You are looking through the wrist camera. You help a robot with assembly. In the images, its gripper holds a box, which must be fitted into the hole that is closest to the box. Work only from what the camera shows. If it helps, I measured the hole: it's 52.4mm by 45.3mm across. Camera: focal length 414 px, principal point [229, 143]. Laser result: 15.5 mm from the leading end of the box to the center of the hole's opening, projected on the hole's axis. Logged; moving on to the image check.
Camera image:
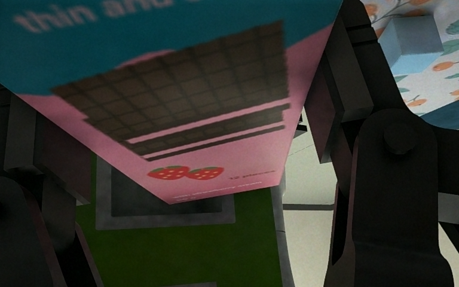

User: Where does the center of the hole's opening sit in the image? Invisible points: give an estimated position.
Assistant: [167, 167]
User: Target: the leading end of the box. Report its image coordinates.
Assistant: [217, 148]
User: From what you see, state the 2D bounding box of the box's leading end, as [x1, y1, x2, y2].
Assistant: [157, 95, 280, 205]
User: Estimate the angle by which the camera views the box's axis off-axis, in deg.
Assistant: 16
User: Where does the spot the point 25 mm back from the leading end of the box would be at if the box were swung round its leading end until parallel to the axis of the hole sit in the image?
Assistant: [234, 129]
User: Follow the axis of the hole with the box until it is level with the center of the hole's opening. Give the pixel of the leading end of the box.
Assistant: [208, 158]
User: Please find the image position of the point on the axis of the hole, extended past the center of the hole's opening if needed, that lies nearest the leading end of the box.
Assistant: [173, 157]
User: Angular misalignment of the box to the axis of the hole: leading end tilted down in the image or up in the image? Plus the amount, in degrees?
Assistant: 5 degrees up
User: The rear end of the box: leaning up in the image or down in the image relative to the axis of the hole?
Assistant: Down
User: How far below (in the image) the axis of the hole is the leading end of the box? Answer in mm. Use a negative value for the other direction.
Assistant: -7
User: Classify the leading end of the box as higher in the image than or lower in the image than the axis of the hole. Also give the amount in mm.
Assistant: 7 mm higher
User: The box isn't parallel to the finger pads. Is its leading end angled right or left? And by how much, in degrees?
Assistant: 0 degrees
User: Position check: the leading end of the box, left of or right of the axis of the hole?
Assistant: Right
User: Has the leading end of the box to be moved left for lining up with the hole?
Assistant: Yes
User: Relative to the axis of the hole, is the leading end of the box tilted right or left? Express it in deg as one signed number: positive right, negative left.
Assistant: 21
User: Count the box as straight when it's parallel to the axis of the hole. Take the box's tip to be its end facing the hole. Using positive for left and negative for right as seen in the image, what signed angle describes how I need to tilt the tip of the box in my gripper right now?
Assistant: 21°
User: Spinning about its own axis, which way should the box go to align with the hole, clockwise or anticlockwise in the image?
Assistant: It should go clockwise.
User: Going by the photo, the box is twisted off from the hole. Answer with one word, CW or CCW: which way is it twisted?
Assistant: CCW
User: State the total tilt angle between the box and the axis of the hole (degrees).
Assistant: 22
